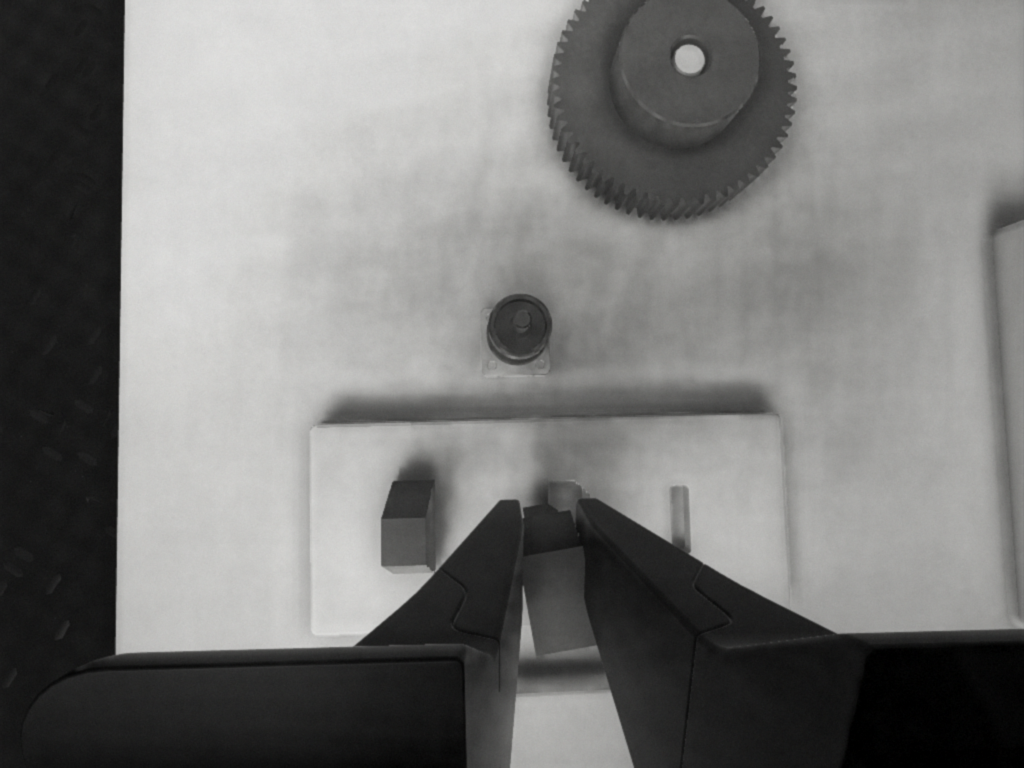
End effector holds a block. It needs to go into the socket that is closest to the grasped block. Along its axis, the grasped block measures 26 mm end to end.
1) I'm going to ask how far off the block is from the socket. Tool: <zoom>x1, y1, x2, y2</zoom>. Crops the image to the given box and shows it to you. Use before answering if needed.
<zoom>460, 440, 660, 640</zoom>
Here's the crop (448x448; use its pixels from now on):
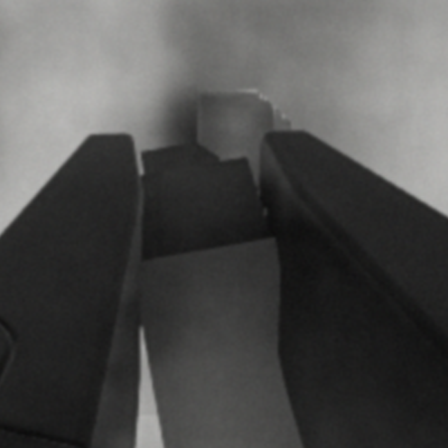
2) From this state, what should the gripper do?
Swing the block's back end 14 degrees toward the top of the picture, pivoting on its leading end. Move the block 0.60 cm to the right and 0.37 cm toward the top of the picture. Then push it straight in.
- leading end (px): (190, 217)
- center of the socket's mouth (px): (242, 176)
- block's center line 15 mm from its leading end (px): (206, 293)
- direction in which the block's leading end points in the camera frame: [-0.04, -0.19, 0.98]
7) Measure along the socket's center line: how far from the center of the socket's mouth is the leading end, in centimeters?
Unclear from nearly end-on: about 0.00 to 0.90 cm. A look from the side would settle it.
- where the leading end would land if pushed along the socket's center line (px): (188, 211)
